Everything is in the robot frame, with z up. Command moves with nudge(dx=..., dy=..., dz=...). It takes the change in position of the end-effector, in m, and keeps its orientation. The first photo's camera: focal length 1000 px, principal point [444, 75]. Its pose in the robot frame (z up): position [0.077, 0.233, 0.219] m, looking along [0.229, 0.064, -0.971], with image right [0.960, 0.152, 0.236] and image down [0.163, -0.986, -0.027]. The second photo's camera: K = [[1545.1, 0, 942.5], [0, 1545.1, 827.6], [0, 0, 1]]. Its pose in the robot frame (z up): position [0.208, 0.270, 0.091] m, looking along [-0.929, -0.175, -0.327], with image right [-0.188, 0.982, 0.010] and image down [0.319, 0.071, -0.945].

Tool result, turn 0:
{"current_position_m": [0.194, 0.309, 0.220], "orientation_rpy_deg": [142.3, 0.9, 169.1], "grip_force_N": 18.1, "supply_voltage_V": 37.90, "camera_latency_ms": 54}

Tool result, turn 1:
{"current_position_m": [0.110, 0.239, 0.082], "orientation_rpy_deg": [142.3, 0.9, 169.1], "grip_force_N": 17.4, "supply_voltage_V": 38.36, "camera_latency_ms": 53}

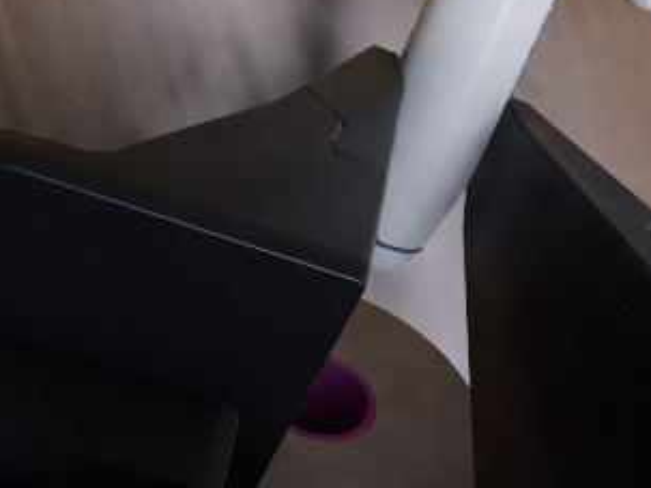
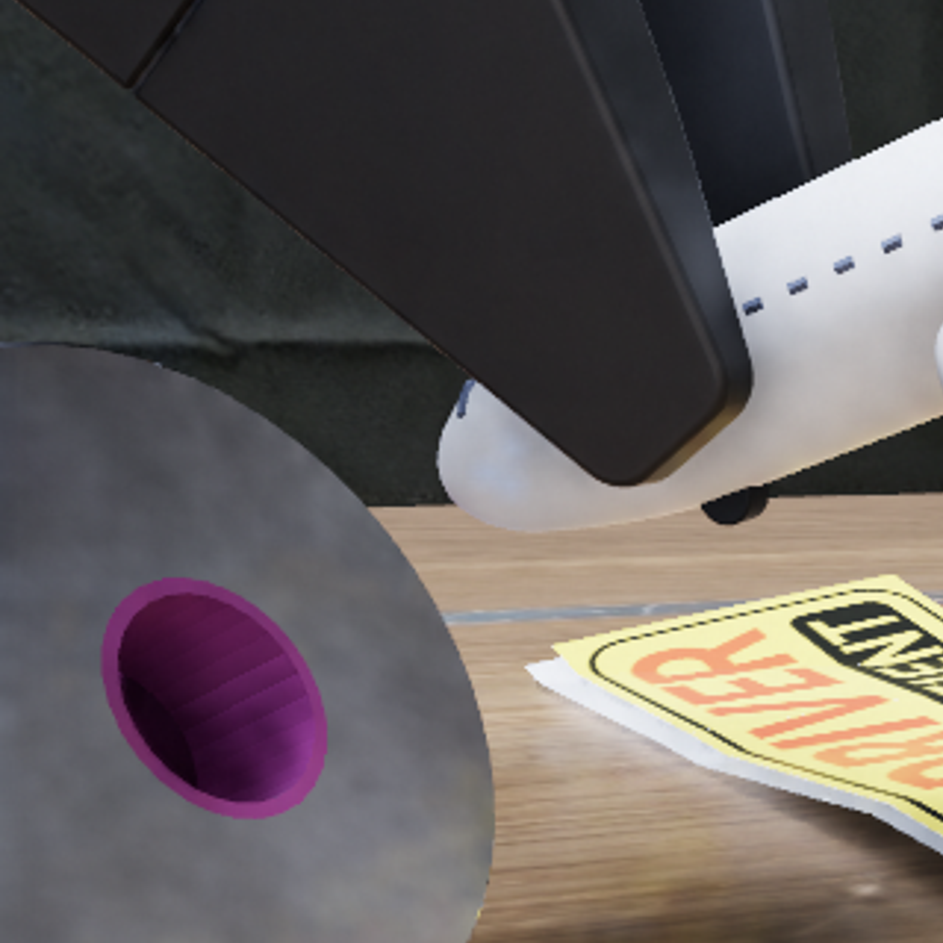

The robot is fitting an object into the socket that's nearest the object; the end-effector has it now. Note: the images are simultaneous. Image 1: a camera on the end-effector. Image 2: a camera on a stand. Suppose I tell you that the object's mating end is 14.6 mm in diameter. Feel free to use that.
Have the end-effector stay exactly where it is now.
nudge(dx=0.000, dy=0.000, dz=0.000)

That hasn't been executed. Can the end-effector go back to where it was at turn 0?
nudge(dx=0.084, dy=0.070, dz=0.138)

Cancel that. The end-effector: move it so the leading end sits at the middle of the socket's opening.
nudge(dx=-0.002, dy=-0.023, dz=-0.018)

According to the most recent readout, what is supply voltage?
38.36 V
